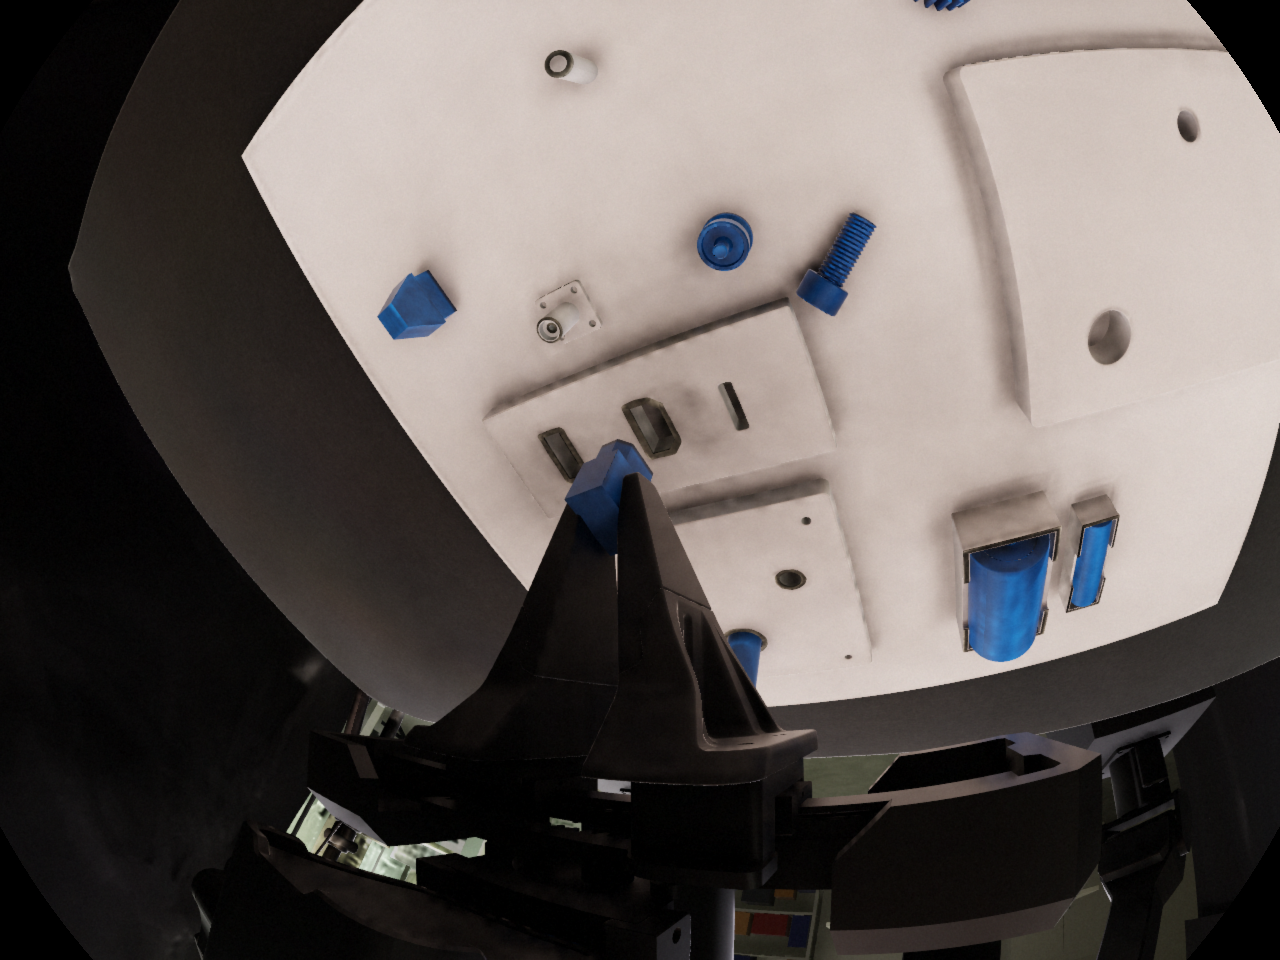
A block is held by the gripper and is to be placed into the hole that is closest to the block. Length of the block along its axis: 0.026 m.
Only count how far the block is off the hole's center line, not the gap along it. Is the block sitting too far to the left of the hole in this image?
Yes
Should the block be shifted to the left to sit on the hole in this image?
No
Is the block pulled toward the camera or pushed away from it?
pulled
